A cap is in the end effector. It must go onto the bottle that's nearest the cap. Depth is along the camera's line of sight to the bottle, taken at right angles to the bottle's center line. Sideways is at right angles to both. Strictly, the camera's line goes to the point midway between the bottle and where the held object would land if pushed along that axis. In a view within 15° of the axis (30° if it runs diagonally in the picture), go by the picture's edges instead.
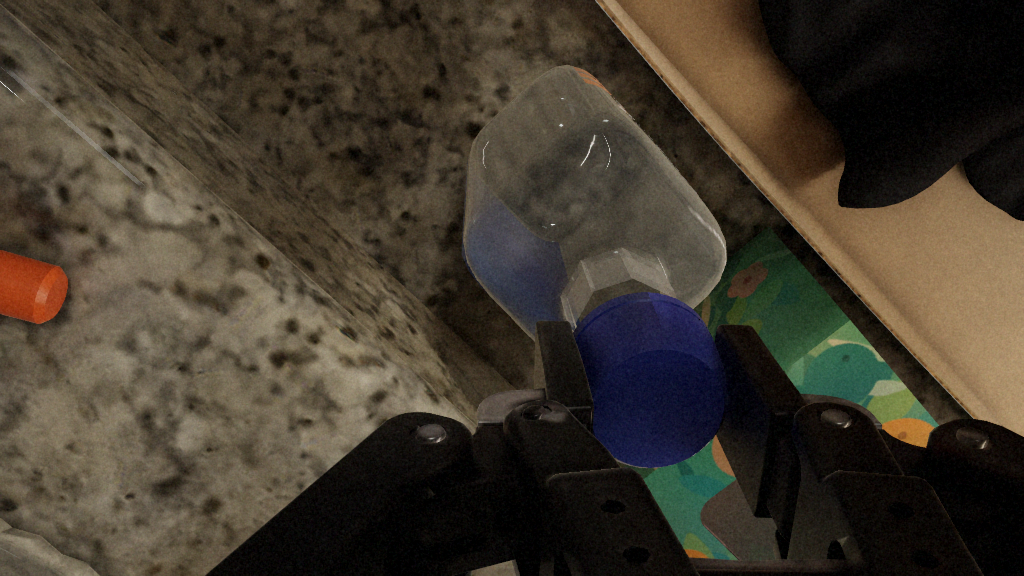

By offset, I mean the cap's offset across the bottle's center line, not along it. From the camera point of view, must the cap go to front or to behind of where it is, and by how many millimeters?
To front, 3.6 mm
